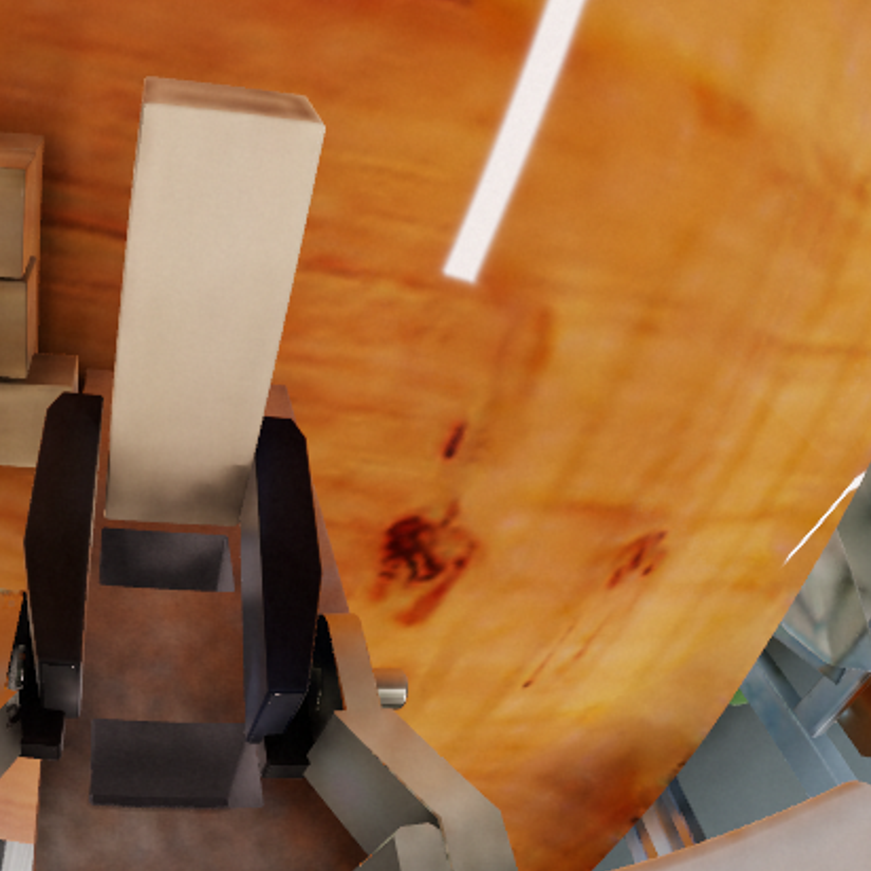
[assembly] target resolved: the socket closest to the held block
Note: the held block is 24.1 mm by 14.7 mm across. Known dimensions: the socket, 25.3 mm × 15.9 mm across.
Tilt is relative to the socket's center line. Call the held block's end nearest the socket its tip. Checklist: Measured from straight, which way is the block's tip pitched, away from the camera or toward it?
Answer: The tip is pitched 4.8° away from the camera.
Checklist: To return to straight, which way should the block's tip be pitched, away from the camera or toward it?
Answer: The tip should be pitched 4.8° toward the camera.
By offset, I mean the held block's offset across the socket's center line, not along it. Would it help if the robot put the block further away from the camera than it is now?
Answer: No
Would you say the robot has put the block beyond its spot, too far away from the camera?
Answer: Yes
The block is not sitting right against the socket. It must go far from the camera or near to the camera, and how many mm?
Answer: Near to the camera, by 3.4 mm.
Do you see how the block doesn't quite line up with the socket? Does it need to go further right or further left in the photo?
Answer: It needs to go further right.
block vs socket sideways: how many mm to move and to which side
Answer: 0.8 mm, right
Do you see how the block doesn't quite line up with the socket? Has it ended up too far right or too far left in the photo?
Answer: It's ended up too far left.
